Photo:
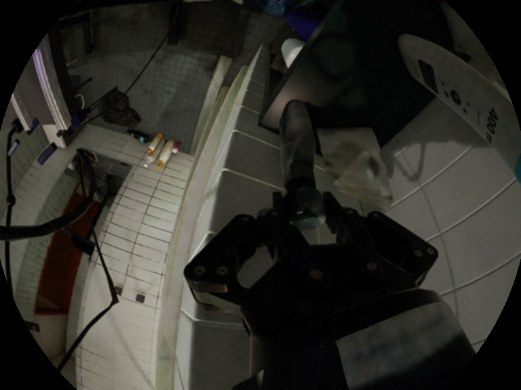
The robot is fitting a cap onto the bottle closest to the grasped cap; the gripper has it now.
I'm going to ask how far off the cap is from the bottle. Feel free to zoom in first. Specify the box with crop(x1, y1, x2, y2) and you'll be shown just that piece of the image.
crop(250, 140, 350, 240)
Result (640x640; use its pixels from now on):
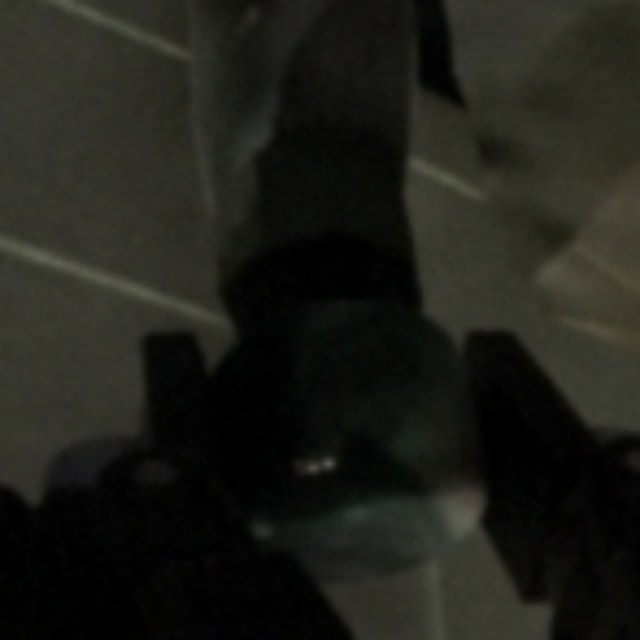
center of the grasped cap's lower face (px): [333, 377]
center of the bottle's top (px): [324, 300]
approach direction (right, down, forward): [0.05, -0.81, 0.59]
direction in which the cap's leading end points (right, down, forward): [0.00, -0.80, 0.60]
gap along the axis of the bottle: 16.7 mm
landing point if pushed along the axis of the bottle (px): [323, 283]
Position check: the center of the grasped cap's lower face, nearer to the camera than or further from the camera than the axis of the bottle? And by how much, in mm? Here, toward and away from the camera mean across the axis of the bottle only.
nearer, 4.1 mm
